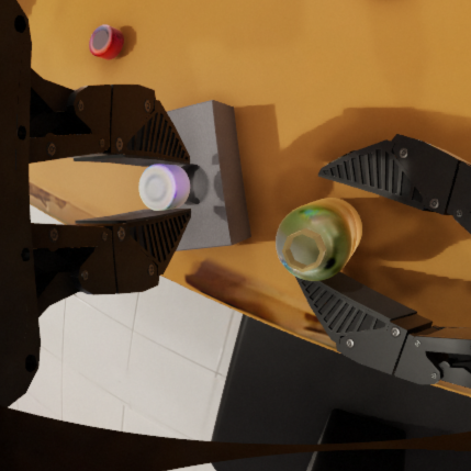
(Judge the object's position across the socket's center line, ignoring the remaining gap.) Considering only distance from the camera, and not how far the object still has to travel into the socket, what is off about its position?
It is too close to the camera
